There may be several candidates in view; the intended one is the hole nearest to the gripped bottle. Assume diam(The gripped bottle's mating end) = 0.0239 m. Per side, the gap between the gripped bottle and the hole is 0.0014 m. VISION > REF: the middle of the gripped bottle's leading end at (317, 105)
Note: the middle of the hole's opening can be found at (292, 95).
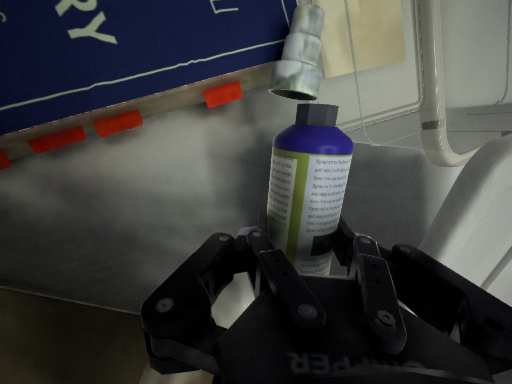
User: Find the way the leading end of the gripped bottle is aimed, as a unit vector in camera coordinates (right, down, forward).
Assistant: [0.06, -0.95, -0.31]
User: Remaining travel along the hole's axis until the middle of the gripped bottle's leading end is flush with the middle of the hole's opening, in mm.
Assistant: 4 mm
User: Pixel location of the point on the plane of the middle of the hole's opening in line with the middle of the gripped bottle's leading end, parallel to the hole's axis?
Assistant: (318, 99)
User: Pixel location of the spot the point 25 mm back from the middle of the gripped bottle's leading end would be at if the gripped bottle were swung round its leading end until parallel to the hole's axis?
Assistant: (307, 146)
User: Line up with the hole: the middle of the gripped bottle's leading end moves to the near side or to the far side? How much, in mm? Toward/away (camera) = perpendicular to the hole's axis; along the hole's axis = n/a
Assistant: Hard to tell from this view: probably between 1 mm to the near side and 14 mm to the far side. I'd look again from closer, or from another side.
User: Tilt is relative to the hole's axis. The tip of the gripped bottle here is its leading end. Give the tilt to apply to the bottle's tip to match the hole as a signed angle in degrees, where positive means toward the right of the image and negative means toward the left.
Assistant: +6.4°
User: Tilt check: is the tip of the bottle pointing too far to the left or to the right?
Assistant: left
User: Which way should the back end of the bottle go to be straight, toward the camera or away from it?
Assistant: Toward the camera, by 2.8°.
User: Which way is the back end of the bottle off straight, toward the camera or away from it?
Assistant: Away from the camera, by 2.8°.
